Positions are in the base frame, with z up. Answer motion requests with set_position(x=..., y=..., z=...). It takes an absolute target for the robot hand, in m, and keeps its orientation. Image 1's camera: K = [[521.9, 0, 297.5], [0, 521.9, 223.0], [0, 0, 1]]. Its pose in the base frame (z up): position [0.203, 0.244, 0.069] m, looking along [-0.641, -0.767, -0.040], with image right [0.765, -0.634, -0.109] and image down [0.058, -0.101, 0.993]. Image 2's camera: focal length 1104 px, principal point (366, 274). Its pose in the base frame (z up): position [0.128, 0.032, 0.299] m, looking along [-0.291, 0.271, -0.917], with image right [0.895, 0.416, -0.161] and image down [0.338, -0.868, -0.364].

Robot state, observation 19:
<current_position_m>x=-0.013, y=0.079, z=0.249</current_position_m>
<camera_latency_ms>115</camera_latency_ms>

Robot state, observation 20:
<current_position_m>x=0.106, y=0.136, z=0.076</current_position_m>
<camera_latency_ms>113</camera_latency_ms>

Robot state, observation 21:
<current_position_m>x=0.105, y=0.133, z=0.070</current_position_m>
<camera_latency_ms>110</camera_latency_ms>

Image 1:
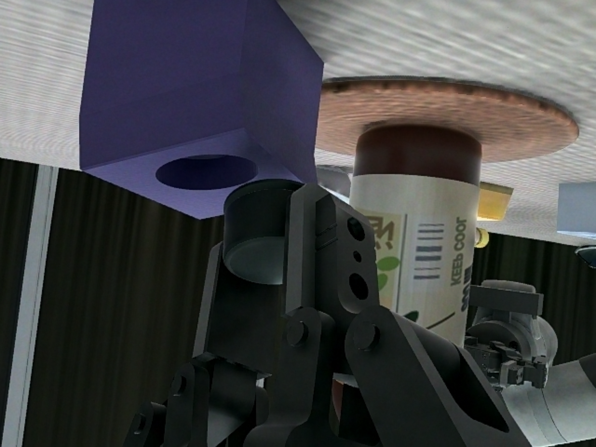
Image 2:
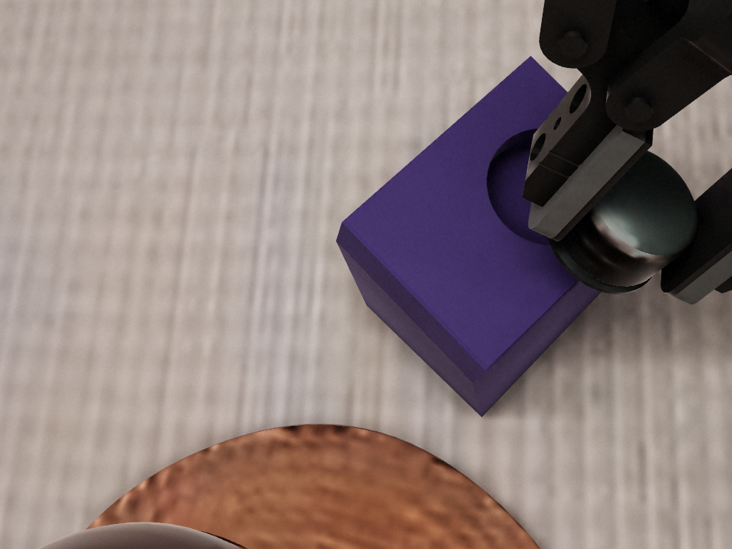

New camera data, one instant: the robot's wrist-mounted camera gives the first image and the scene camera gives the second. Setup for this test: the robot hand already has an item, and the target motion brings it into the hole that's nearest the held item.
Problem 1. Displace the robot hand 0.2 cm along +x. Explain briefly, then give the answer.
Now at x=0.105, y=0.133, z=0.070
Move by x=0.002, y=0.000, z=0.000
x: 0.105 + 0.002 = 0.107
y: 0.133 + 0.000 = 0.133
z: 0.070 + 0.000 = 0.070
So: set_position(x=0.107, y=0.133, z=0.070)

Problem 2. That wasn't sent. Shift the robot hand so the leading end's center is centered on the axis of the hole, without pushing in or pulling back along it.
set_position(x=0.091, y=0.145, z=0.074)
